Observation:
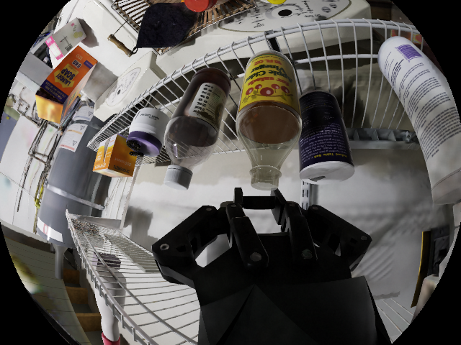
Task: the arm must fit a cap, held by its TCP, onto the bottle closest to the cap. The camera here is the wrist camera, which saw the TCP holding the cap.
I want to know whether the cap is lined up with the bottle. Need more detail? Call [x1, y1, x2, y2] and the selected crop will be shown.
[200, 160, 300, 260]
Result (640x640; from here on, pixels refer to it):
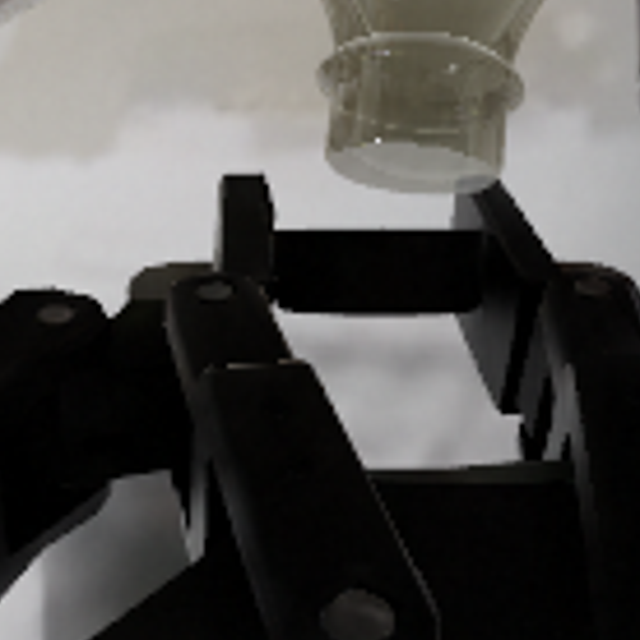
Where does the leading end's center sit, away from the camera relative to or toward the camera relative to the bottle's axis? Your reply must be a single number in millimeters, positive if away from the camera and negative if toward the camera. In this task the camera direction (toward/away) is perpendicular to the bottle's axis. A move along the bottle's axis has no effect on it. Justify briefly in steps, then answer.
Leading end at [379, 230], bottle at [412, 171]
Gap along the axis ≈ 6.2 mm
Pushed straight on, it lands at [383, 189]
Its miss has a component of 20.9 px away from the camera
Scale that way ≈ 2.01 px/mm
Offset = 20.9 / 2.01 = 10.4 mm
Answer: 10.4
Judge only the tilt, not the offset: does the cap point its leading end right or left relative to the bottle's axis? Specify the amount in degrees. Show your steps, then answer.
Leading end at [379, 230]
10 mm back along its center line: [378, 299]
If it were straight, that would be at [370, 298]
The difference has a component of 7.6 px right
At about 7.01 px/mm, that's 7.6 / 7.01 = 1.1 mm
Its tail end leans asin(1.1 / 10) = 6° that way, so its leading end points left
Answer: left, 6 degrees
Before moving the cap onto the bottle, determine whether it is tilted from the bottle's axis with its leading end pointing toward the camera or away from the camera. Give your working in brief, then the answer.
If it were straight, the cap would be seen about 76° from end-on
It's seen about 89° from end-on
Its tail end leans 89 - 76 = 13° away from the camera, so its leading end points toward the camera
Answer: toward
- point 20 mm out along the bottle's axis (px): [395, 316]
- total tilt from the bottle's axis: 14 degrees
